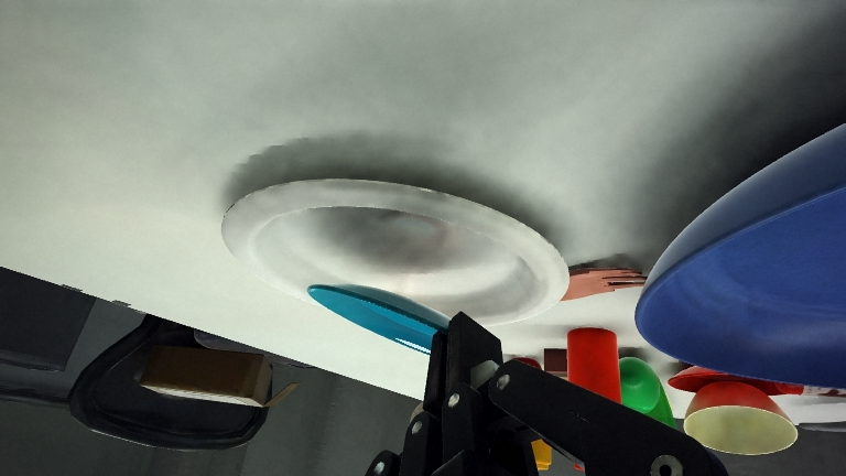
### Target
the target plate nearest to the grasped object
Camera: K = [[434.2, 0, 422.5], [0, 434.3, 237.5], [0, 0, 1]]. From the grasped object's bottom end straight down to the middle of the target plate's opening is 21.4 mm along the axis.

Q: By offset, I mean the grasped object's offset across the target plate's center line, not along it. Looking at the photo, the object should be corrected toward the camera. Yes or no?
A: No

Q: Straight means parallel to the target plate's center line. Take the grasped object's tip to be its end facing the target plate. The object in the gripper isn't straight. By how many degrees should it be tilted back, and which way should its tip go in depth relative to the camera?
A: 7°, tip away from the camera
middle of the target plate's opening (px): (393, 280)
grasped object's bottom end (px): (411, 313)
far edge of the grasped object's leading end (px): (409, 324)
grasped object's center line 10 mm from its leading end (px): (403, 333)
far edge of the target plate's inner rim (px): (390, 318)
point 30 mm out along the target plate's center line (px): (384, 335)
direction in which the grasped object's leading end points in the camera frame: [0.37, -0.87, 0.34]
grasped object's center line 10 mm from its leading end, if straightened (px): (408, 333)
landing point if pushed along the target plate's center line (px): (417, 272)
